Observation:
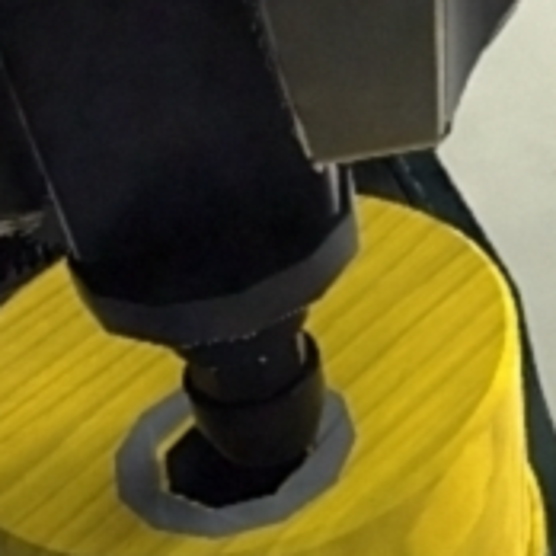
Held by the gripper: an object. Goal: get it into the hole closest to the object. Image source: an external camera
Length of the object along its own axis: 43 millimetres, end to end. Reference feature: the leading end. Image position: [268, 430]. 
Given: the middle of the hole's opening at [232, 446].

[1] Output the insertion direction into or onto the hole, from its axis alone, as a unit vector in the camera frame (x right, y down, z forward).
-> [0.24, 0.72, 0.65]

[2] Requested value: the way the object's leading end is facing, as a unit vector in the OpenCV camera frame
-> [0.24, 0.70, 0.67]

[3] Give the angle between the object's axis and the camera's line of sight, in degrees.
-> 48 deg

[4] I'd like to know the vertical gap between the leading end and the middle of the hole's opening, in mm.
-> 1 mm

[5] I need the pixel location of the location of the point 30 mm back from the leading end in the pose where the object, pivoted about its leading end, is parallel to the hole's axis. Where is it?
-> [185, 125]

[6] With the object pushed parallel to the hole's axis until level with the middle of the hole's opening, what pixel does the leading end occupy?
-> [271, 441]

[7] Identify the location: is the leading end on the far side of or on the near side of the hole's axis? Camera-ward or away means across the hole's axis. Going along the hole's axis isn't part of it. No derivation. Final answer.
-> near side

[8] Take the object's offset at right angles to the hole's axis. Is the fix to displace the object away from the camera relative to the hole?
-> Yes

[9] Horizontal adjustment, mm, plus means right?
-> -4 mm

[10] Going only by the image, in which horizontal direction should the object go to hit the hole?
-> Leftward
